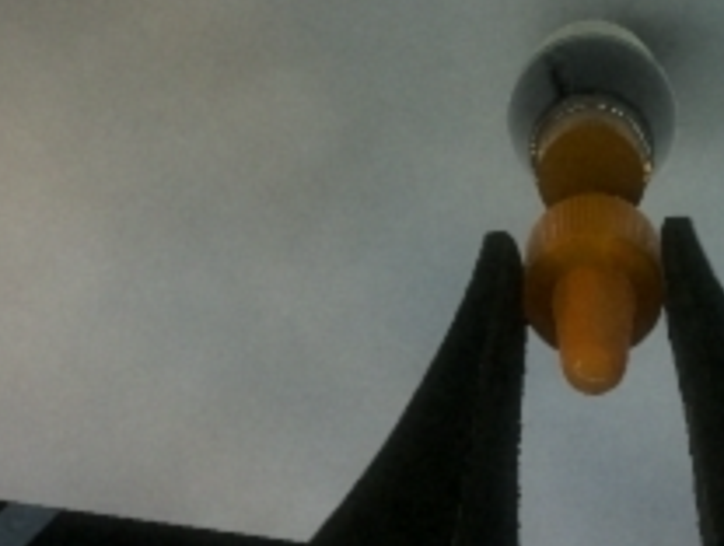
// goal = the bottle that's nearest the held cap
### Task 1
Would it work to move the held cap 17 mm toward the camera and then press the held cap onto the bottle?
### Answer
Not yet. Swing the held cap's back end 4.9° toward the camera, pivoting on its leading end. Then make that move, and slide it straight on.
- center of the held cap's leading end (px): [593, 255]
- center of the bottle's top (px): [591, 179]
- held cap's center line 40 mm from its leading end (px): [594, 358]
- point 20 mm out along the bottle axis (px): [590, 206]
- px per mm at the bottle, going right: 4.3
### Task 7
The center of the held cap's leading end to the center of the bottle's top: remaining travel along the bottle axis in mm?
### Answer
Can't tell exactly from this far: roughly 2 to 19 mm. A closer look would settle it.
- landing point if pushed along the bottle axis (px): [593, 248]
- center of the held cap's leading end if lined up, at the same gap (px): [591, 185]
